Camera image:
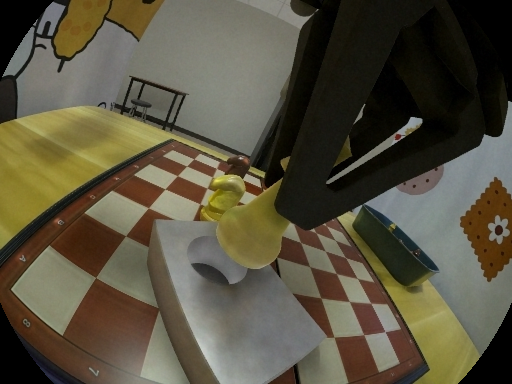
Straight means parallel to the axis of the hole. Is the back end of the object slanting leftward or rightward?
It slants rightward.
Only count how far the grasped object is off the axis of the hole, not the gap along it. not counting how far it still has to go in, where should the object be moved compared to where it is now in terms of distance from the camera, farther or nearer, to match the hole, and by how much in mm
nearer, 1.4 mm
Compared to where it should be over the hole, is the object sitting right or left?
right
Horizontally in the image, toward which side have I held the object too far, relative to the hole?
The right.
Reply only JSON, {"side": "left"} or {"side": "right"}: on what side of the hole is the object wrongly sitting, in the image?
{"side": "right"}
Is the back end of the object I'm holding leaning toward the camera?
No.
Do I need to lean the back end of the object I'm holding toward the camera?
Yes.
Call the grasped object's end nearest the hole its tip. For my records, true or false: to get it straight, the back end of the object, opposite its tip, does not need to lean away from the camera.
True
